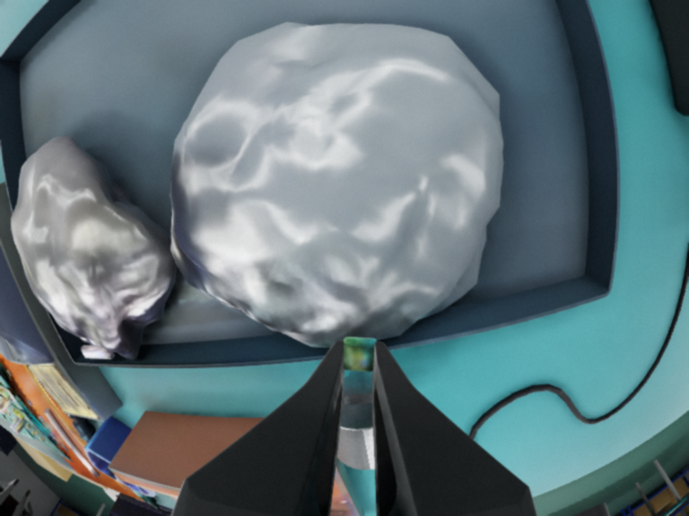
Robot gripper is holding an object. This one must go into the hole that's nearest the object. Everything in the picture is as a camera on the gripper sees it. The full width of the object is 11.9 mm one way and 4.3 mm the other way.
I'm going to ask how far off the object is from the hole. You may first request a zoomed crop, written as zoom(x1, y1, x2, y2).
zoom(320, 330, 430, 440)
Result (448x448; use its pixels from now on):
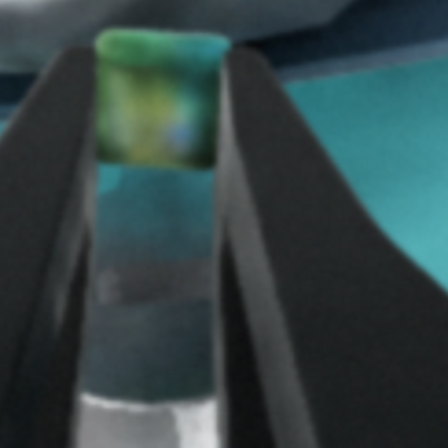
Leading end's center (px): x=155, y=159
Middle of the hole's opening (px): x=162, y=281
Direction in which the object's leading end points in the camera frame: [-0.04, 0.94, 0.34]
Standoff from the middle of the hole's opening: 20 mm
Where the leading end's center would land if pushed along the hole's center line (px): x=180, y=307
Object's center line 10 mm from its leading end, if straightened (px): x=140, y=73
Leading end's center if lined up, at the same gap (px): x=136, y=134
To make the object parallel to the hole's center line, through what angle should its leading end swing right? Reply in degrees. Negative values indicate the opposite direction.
11
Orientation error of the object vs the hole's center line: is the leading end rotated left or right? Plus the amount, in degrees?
Left, 11 degrees
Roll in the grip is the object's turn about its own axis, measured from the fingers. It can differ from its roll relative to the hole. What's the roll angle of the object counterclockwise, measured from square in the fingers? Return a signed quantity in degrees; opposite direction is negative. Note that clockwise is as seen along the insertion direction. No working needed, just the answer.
-1
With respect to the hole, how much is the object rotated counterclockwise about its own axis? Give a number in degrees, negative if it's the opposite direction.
-1
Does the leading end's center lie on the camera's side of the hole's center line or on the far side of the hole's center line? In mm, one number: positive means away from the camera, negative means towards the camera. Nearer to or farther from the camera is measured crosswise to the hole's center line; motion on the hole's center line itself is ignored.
-4
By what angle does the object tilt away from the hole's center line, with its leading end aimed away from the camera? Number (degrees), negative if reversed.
2
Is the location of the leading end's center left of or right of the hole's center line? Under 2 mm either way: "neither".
neither
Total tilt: 11 degrees
